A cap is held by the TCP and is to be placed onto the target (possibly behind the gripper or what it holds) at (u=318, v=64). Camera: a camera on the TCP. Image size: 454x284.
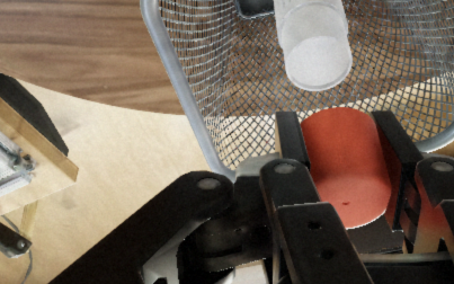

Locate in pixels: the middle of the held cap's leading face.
(334, 139)
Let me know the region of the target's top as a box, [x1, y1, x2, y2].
[285, 35, 352, 91]
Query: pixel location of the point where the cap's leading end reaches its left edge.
(293, 147)
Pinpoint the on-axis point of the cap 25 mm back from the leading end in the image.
(345, 200)
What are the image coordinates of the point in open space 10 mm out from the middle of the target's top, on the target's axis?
(322, 83)
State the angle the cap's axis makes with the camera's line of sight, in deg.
45°
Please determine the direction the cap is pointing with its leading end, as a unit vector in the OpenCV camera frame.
[-0.02, -0.74, 0.67]
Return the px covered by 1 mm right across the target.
2.9
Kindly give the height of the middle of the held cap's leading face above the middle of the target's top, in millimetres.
30.7 mm
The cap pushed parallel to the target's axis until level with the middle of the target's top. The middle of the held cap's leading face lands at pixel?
(322, 78)
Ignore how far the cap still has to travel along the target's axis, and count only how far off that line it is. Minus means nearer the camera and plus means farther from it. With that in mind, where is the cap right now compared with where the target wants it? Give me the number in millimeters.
+6.2 mm
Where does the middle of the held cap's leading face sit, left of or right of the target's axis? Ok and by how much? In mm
right, 0.4 mm
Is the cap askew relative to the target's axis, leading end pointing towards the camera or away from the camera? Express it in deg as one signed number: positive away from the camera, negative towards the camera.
1
